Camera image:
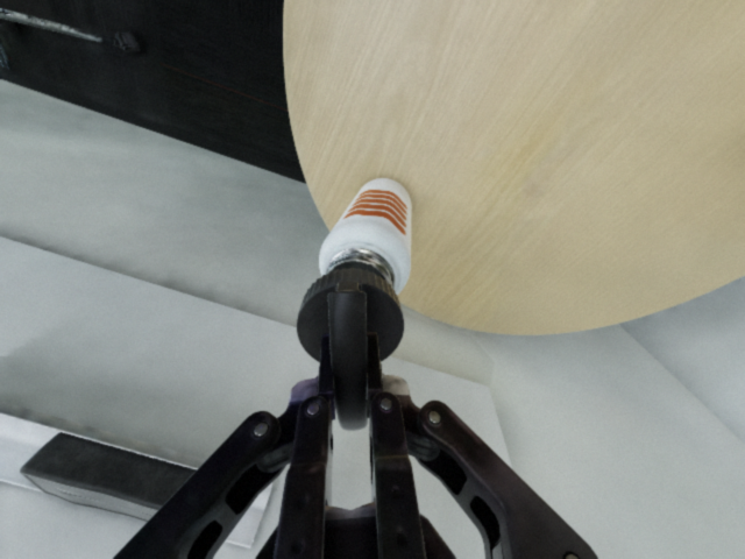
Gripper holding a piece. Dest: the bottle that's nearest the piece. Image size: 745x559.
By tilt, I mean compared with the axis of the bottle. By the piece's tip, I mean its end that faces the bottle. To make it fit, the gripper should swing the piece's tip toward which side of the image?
Right

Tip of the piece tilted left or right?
Left

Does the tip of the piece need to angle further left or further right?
Further right

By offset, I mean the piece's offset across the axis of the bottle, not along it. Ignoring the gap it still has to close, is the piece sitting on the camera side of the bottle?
Yes

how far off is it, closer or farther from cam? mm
closer, 9.5 mm

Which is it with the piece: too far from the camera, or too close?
Too close to the camera, 9.5 mm.

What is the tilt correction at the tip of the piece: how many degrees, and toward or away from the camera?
10.3° toward the camera

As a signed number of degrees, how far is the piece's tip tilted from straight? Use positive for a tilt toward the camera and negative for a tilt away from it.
-10.3°
